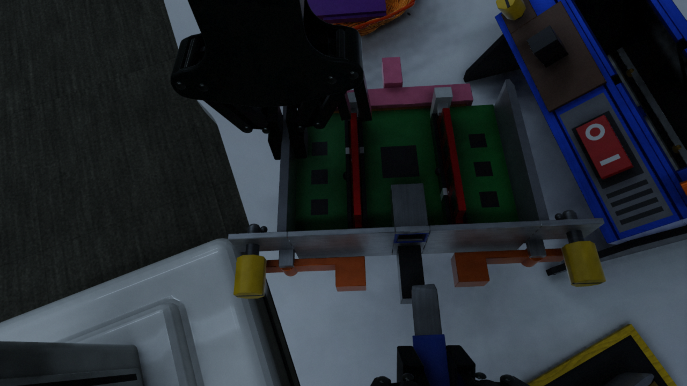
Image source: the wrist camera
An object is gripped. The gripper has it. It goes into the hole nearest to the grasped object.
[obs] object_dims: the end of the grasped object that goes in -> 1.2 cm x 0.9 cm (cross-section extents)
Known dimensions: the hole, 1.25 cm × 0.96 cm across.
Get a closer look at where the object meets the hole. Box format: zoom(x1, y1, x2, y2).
zoom(320, 186, 520, 386)
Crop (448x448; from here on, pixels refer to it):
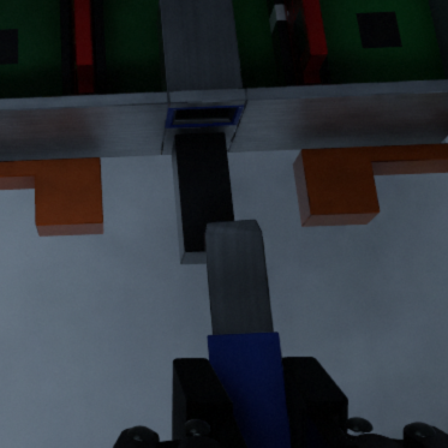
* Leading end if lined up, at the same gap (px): [214, 227]
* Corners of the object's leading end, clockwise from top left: [205, 221], [258, 218], [259, 226], [208, 230]
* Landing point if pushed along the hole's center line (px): [221, 113]
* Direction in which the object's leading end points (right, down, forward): [-0.01, -0.90, 0.45]
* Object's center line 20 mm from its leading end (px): [242, 321]
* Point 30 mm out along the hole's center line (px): [216, 249]

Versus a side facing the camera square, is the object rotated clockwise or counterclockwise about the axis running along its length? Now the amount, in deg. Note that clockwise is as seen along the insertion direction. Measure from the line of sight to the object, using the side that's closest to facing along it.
2° counterclockwise
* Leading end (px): [232, 224]
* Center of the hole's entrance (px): [204, 117]
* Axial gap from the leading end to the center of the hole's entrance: 25.3 mm

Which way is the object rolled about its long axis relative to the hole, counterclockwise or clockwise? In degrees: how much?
10° counterclockwise

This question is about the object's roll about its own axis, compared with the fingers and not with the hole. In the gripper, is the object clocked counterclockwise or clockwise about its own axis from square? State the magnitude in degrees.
15° counterclockwise
